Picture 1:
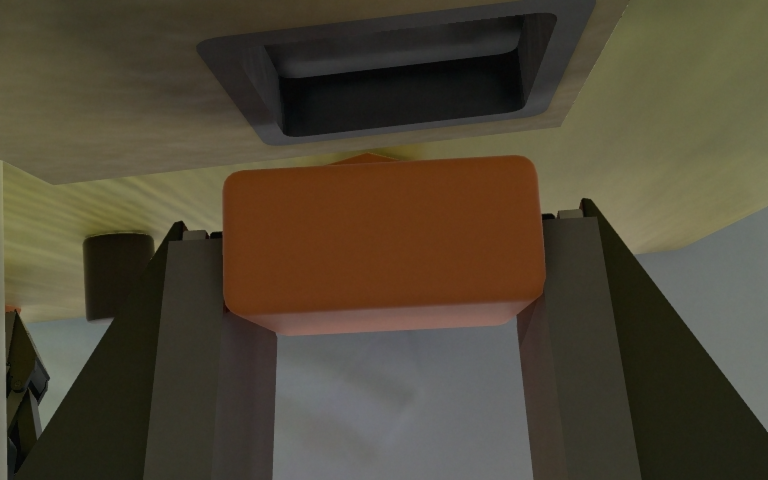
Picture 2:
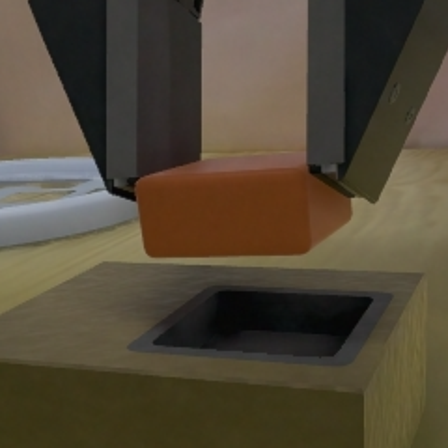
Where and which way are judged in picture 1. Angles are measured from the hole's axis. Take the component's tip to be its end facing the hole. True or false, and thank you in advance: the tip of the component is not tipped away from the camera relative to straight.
False
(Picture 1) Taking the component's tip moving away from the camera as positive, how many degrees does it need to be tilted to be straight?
-2°
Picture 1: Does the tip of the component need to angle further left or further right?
Further left
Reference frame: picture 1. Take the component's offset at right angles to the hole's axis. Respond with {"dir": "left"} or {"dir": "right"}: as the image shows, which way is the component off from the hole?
{"dir": "left"}
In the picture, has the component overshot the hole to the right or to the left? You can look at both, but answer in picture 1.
It has overshot to the left.
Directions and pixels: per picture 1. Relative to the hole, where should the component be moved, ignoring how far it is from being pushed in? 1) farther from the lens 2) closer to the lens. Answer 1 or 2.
1
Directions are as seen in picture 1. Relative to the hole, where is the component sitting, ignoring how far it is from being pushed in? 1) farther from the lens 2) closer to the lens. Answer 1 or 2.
2
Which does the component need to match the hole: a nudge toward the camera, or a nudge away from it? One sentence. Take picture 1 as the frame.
It needs a nudge away from the camera.
